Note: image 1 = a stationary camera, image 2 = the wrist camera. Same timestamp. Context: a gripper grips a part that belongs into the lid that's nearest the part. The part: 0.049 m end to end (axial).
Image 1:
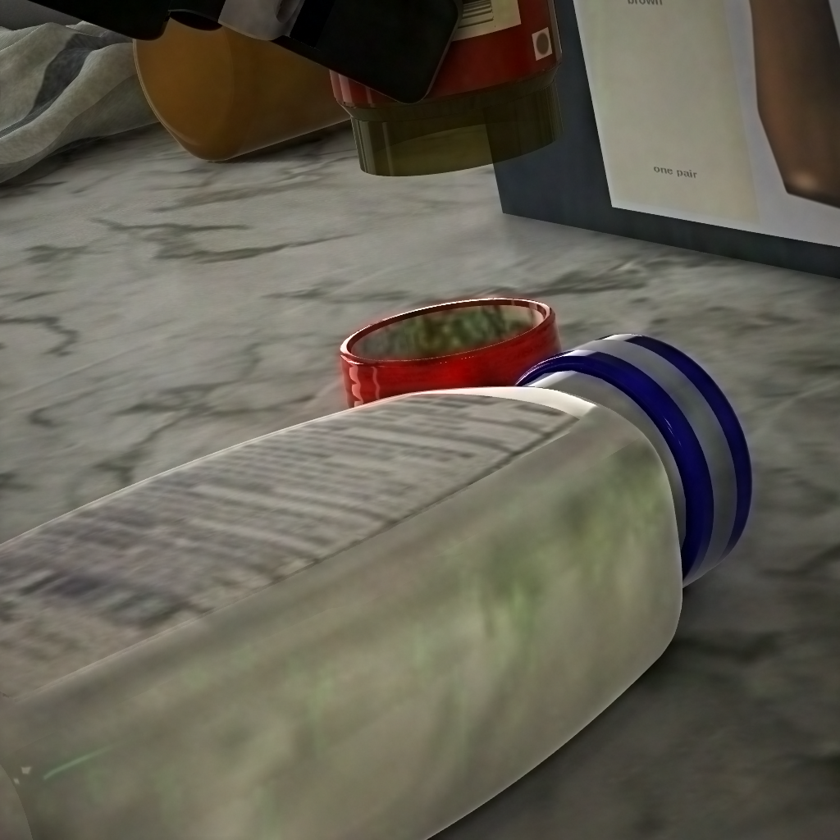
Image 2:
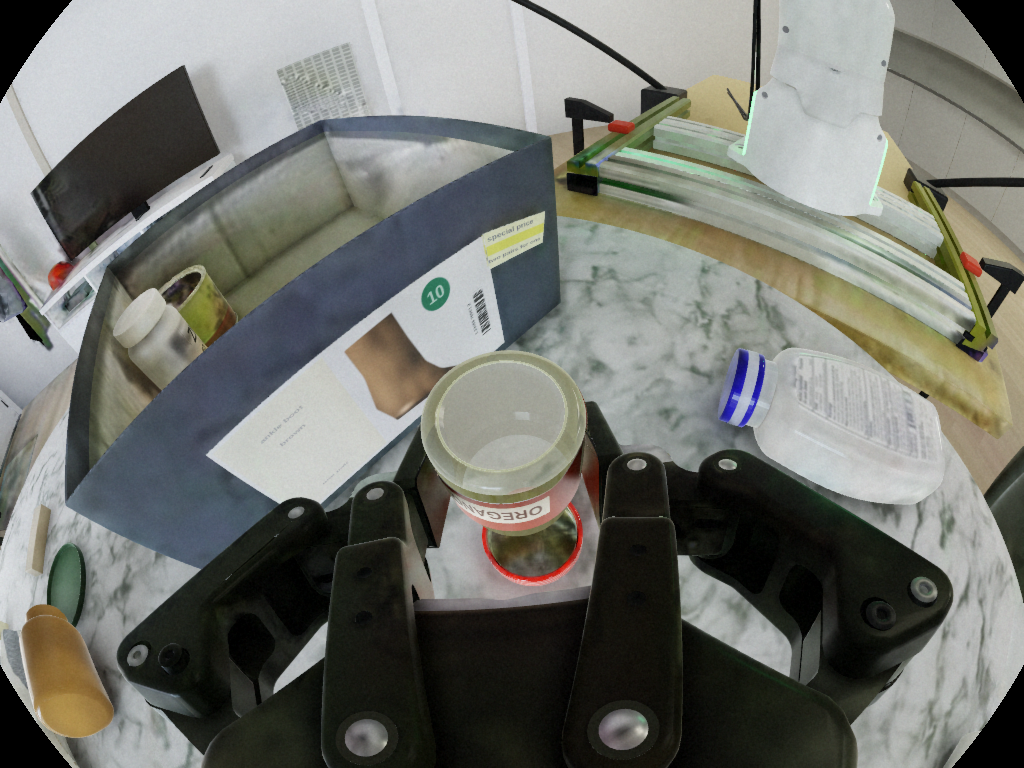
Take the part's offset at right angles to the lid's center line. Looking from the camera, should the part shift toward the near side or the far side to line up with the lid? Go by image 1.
Far side
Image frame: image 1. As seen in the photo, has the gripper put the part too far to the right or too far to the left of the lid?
It has put it too far to the right.
